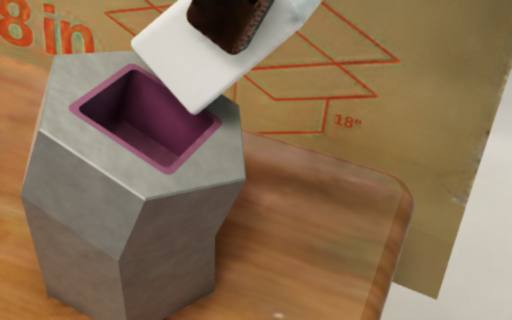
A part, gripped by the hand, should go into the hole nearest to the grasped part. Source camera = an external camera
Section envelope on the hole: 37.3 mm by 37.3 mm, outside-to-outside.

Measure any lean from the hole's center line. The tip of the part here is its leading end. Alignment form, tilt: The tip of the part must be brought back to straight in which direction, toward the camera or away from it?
The tip must be brought back 10° toward the camera.
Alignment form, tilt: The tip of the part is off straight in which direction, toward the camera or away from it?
The tip is off straight by 10° away from the camera.
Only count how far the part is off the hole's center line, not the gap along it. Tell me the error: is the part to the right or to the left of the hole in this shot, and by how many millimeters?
To the right, 3.4 millimeters
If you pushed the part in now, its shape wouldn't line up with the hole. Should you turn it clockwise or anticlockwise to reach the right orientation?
Turn it clockwise.
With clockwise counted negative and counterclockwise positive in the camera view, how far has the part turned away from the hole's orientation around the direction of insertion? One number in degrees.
+4°
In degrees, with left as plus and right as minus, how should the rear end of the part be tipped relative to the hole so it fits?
+22°
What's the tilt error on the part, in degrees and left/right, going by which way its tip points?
22° left
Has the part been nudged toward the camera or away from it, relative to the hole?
Away from it
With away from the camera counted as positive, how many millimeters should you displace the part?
-25.1 mm
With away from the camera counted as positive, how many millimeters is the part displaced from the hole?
25.1 mm
